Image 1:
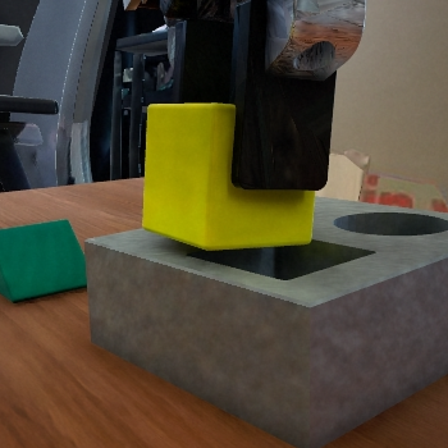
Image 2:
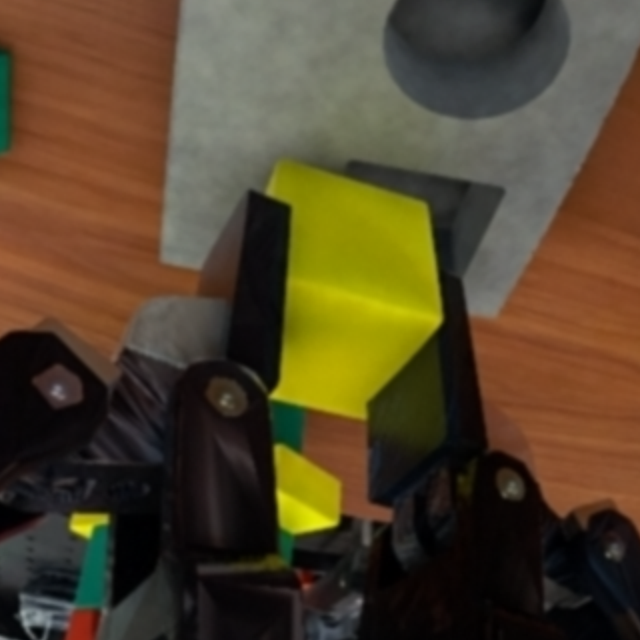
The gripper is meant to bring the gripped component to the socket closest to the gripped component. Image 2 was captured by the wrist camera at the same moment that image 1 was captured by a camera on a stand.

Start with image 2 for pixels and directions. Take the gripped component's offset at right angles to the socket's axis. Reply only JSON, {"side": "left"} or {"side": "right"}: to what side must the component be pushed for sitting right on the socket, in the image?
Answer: {"side": "right"}
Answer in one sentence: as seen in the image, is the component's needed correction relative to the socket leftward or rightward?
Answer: Its needed correction is rightward.
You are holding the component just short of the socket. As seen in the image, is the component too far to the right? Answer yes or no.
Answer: No
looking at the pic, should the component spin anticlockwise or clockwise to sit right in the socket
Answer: anticlockwise
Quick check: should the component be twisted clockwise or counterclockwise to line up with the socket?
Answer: counterclockwise
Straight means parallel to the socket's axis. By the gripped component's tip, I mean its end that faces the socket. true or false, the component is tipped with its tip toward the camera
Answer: false
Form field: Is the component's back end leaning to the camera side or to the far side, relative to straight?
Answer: The back end leans 6° to the camera side.
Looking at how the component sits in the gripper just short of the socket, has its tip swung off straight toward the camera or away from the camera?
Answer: Its tip has swung 6° away from the camera.
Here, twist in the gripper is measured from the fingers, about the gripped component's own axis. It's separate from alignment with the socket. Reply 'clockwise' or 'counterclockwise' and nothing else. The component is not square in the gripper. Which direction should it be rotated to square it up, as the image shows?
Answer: clockwise
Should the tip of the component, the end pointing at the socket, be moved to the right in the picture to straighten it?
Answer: Yes
